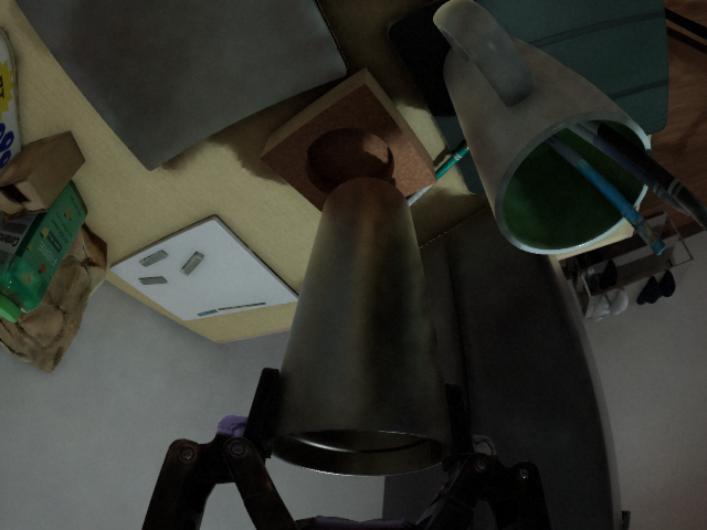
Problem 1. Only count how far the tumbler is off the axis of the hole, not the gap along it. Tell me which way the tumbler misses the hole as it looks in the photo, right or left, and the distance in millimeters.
Right, 15.8 millimeters

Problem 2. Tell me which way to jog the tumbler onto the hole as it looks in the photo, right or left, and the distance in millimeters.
Left, 15.8 millimeters

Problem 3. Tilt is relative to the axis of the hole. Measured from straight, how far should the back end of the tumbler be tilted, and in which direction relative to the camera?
13°, away from the camera

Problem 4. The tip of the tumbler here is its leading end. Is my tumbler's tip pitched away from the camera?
Yes.

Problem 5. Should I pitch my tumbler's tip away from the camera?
No.

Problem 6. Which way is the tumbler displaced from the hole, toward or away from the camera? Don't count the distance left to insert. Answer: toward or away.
away

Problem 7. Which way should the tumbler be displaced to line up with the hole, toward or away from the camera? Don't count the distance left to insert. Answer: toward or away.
toward

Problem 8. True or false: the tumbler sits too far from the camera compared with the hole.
True
